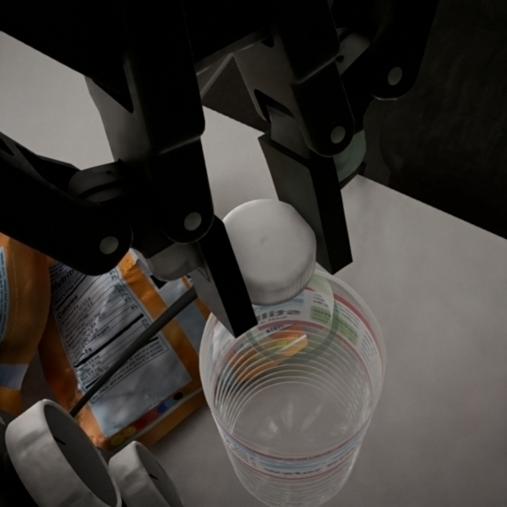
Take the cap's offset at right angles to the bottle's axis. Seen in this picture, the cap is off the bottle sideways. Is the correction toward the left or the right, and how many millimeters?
Toward the right, 6 mm
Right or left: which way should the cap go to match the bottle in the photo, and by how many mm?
Right, 6 mm
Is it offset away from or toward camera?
Away
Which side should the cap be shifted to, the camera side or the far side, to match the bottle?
The camera side, 10 mm.
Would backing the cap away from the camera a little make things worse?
Yes
